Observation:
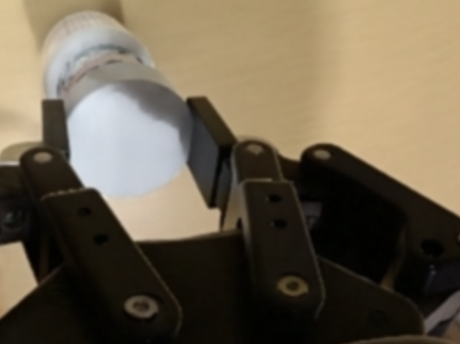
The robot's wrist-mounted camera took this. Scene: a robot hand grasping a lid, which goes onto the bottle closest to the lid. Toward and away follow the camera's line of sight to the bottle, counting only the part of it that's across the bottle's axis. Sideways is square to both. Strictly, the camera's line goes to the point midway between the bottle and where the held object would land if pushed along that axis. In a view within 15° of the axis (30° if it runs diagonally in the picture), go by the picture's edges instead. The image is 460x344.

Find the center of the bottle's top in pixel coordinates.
(115, 108)
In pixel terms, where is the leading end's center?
(122, 120)
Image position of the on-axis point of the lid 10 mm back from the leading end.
(126, 133)
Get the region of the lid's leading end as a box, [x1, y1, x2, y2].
[59, 61, 183, 174]
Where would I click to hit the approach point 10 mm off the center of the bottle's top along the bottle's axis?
(120, 117)
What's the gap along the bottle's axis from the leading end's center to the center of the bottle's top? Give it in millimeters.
14 mm
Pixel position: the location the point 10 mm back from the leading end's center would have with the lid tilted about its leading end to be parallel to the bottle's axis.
(127, 130)
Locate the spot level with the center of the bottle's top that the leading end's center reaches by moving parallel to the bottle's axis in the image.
(116, 108)
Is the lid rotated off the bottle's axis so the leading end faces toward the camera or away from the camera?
toward
